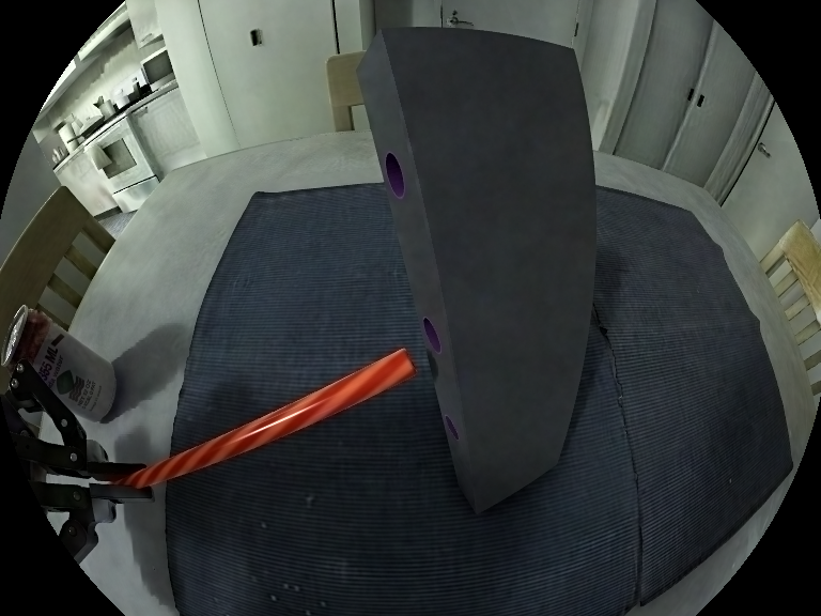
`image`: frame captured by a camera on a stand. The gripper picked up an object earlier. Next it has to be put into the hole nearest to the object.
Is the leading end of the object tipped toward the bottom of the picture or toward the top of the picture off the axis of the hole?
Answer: Up

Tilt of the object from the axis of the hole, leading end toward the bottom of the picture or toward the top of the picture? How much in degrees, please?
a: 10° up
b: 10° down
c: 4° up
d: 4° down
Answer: c

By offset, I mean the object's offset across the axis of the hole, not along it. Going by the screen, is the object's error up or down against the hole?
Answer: The error is down on the screen.

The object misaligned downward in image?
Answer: Yes

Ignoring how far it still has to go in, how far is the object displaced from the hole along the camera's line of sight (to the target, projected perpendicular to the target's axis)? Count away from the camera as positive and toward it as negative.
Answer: +5.1 mm

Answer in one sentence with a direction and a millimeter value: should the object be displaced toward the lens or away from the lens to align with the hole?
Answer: It should be displaced 5.1 mm toward the lens.

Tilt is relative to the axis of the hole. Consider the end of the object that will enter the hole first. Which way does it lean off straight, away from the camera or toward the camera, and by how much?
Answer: Toward the camera, 12°

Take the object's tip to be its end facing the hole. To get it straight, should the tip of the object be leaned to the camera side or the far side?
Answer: Lean it 12° to the far side.

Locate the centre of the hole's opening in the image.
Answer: (431, 335)

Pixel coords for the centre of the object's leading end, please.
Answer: (411, 360)

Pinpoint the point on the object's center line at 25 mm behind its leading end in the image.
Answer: (337, 396)

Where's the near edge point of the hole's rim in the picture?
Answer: (436, 333)

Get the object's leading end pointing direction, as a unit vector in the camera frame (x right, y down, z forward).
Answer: [0.89, -0.46, 0.02]

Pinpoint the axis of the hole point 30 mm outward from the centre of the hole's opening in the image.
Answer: (330, 376)

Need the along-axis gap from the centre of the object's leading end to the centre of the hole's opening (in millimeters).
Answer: 7.4

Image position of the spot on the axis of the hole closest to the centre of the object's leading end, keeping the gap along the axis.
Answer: (407, 345)

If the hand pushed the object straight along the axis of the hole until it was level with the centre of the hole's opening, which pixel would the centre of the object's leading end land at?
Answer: (433, 350)

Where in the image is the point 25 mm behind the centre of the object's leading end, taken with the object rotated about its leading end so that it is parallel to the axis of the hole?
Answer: (331, 393)
